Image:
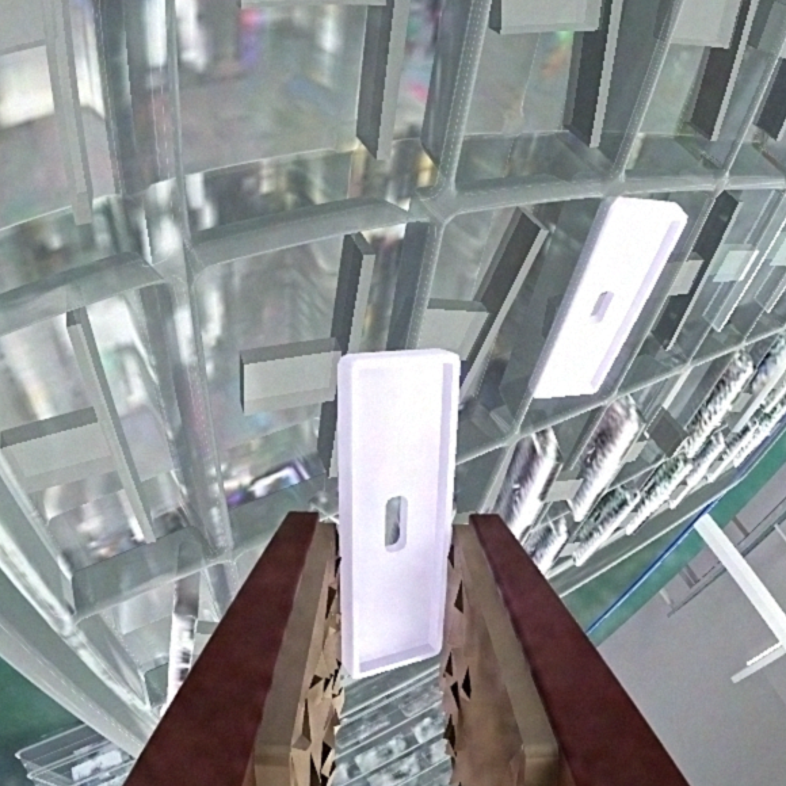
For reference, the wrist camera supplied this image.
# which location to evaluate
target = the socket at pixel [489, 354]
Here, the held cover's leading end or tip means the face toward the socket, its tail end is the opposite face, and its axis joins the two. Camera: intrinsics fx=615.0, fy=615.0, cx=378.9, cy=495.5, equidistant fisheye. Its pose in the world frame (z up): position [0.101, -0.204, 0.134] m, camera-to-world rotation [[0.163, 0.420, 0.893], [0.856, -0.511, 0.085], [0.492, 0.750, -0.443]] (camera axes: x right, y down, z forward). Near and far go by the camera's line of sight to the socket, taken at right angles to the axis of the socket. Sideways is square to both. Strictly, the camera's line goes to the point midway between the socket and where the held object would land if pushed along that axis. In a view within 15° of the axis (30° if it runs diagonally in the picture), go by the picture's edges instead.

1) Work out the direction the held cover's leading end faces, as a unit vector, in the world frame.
[0.52, -0.13, -0.84]
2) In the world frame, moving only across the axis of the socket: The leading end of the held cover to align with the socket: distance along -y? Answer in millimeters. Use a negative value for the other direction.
-20
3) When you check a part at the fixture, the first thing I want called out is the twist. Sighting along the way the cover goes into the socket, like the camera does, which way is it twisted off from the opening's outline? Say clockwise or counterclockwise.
clockwise
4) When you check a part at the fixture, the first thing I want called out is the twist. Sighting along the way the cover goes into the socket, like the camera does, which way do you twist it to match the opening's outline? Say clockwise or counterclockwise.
counterclockwise
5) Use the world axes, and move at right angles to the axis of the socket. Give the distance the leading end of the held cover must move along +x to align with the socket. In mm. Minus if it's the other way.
-1
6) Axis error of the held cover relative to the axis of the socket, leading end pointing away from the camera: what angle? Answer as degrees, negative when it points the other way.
29
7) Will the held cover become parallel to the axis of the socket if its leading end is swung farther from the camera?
No
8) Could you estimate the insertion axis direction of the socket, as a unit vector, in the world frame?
[0.00, 0.00, -1.00]
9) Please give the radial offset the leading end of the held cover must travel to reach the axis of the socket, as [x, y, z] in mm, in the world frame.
[-1.5, 20.4, 0.0]
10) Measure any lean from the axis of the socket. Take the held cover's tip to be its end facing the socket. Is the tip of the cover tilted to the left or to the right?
The tip is tilted to the left.
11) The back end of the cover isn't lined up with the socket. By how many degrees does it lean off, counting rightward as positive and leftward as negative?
+15°
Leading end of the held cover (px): (389, 518)
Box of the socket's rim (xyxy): [390, 198, 607, 485]
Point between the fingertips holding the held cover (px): (392, 610)
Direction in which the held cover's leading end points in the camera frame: [-0.44, -0.35, 0.83]
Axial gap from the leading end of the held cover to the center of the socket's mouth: 11 mm
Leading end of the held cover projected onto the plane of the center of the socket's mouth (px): (342, 446)
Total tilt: 32°
